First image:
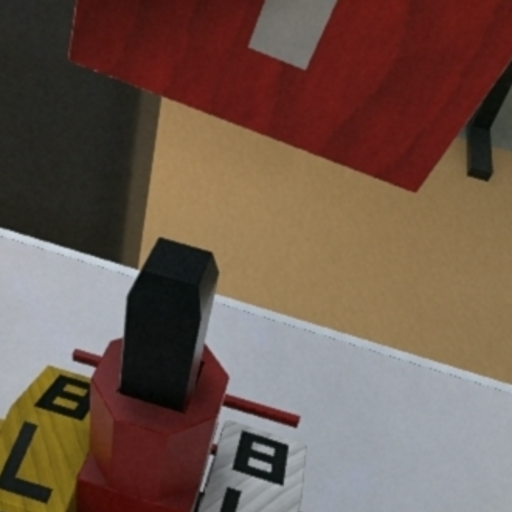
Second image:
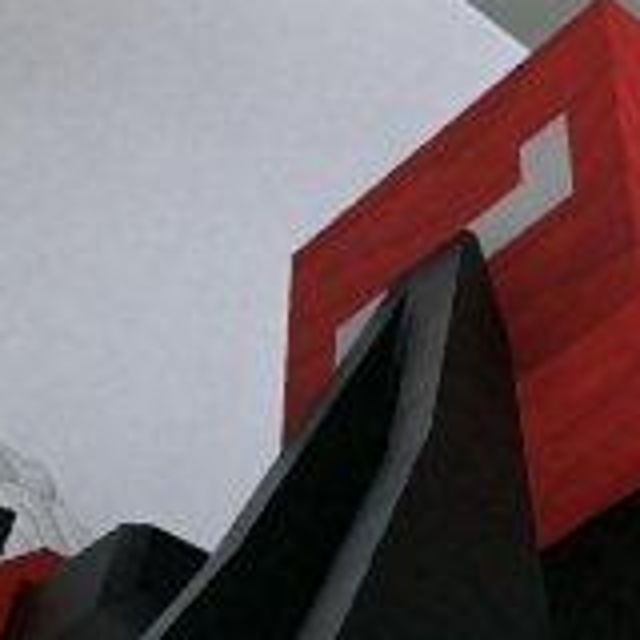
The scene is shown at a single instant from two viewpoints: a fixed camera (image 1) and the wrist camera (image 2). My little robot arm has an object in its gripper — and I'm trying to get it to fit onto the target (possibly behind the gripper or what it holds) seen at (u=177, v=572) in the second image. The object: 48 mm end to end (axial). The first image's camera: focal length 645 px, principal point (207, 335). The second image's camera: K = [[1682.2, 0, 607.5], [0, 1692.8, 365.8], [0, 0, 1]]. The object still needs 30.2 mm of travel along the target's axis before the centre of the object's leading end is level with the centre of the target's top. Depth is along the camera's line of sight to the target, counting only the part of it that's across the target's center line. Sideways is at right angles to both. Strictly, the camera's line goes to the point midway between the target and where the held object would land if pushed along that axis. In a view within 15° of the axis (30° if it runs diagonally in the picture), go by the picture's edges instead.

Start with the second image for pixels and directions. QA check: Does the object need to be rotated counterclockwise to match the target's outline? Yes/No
No
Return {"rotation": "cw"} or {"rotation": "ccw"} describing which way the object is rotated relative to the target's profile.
{"rotation": "ccw"}
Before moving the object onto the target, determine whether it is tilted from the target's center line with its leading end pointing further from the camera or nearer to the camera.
nearer
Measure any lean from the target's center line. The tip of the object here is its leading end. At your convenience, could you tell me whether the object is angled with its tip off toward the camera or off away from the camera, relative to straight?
Toward
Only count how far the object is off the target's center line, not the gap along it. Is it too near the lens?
No
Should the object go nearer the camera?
Yes
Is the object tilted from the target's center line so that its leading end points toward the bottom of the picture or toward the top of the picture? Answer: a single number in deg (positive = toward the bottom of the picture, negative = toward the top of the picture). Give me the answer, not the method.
3
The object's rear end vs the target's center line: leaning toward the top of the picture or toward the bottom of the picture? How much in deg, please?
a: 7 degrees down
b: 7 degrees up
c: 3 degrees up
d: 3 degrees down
c
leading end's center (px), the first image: (258, 86)
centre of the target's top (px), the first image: (178, 260)
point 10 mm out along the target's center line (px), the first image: (186, 206)
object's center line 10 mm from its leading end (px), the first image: (292, 3)
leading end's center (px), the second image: (354, 432)
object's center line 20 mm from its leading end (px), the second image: (484, 336)
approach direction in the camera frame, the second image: [-0.68, 0.40, 0.62]
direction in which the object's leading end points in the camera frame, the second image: [-0.72, 0.50, 0.48]
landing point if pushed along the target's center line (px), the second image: (202, 529)
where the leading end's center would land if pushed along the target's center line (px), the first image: (217, 278)
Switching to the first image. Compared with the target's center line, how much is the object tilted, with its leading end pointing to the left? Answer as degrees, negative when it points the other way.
9
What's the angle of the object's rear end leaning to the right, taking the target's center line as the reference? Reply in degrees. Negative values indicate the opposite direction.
9
